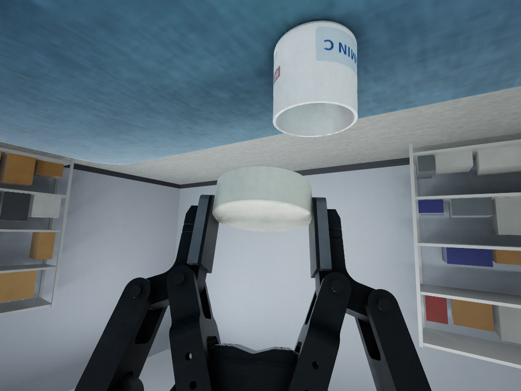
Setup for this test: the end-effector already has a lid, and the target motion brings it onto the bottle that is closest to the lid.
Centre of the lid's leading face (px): [263, 187]
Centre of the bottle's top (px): [313, 121]
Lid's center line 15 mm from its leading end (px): [262, 212]
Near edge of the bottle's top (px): [318, 100]
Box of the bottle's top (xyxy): [272, 101, 358, 137]
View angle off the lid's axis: 66 degrees
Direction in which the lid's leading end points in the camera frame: [0.05, -0.93, 0.37]
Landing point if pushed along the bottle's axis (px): [265, 120]
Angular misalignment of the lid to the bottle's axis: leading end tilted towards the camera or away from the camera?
Away
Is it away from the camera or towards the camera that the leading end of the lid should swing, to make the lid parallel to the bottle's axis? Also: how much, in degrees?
Towards, 14 degrees
